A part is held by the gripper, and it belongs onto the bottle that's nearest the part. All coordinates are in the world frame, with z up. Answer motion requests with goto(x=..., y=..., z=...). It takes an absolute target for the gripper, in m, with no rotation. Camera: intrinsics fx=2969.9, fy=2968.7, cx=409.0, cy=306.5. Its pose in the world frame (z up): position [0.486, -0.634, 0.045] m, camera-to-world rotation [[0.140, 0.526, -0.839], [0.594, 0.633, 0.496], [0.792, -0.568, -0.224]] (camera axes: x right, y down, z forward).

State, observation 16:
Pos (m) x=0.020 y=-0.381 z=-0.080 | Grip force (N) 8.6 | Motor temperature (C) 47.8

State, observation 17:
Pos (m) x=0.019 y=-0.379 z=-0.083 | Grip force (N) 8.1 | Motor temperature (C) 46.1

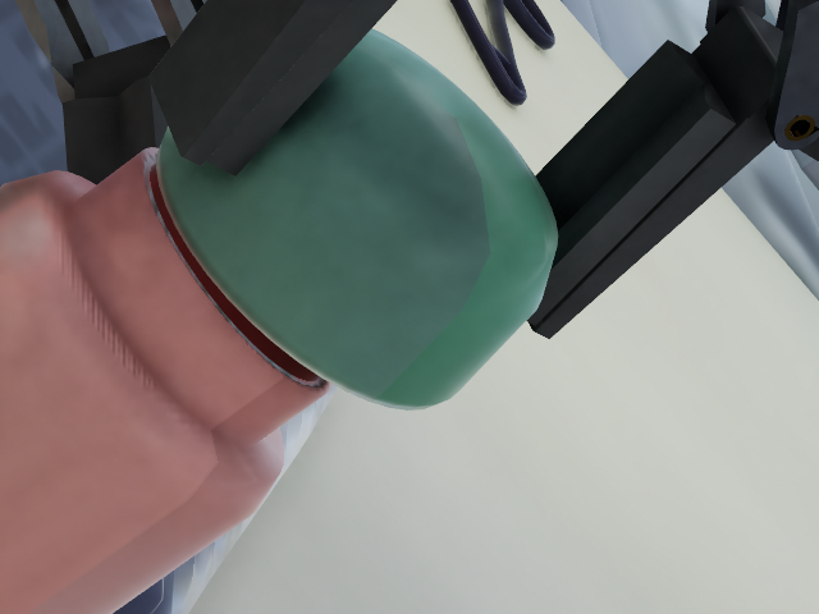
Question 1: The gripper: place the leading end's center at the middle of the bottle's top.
goto(x=0.021, y=-0.388, z=-0.093)
